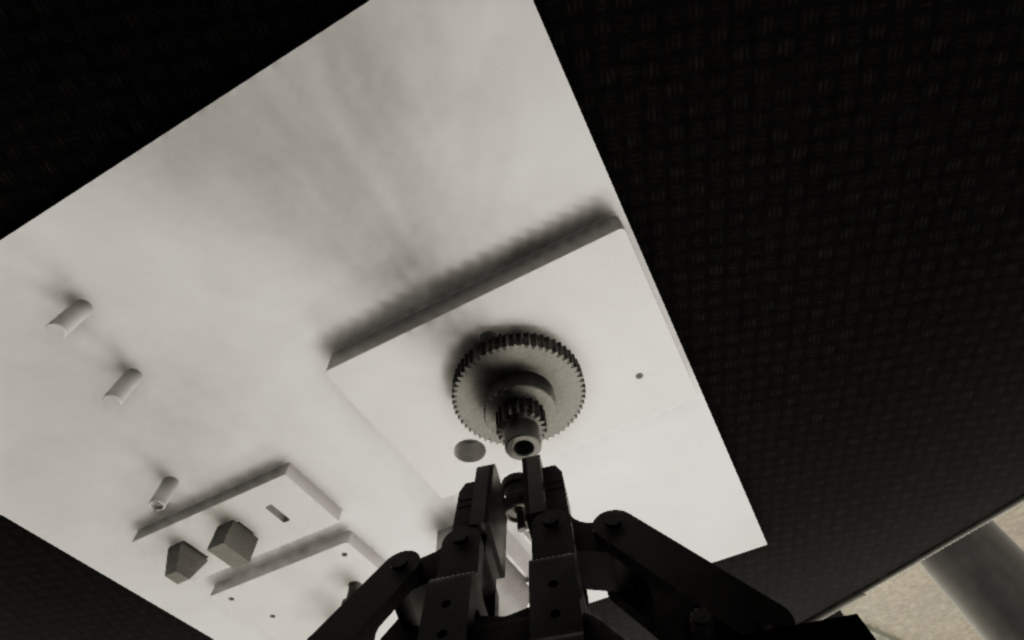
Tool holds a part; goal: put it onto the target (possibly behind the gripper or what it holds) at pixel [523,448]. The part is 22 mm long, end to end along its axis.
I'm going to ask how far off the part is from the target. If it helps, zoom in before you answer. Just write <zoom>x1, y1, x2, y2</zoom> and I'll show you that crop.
<zoom>420, 410, 570, 560</zoom>
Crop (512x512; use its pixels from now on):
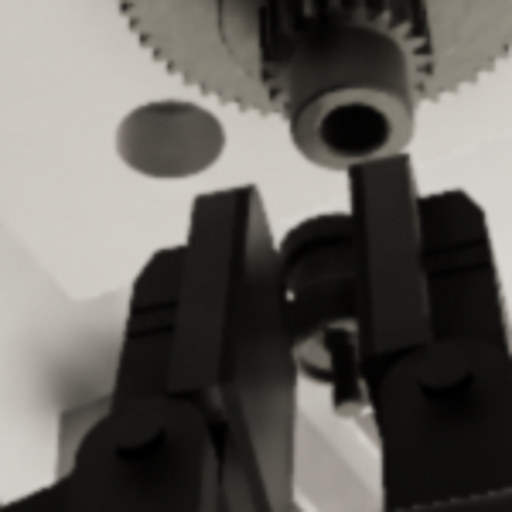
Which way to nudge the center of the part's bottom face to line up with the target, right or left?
right
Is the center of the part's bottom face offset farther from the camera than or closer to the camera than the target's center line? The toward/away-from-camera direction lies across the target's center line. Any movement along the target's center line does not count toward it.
farther
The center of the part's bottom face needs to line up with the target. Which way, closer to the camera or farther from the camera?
closer
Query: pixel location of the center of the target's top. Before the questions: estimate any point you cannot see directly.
(353, 130)
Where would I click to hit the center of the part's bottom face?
(334, 248)
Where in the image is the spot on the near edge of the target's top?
(349, 85)
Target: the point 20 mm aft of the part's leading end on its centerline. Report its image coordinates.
(347, 397)
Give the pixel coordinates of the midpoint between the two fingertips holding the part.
(322, 281)
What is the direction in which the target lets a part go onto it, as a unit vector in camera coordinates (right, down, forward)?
[-0.05, -0.55, 0.84]
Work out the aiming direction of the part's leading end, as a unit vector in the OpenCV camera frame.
[-0.06, -0.57, 0.82]
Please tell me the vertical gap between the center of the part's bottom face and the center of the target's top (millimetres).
12.9 mm
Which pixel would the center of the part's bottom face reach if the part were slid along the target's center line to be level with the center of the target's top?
(328, 166)
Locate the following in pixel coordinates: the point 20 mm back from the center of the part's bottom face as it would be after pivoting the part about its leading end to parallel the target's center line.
(346, 394)
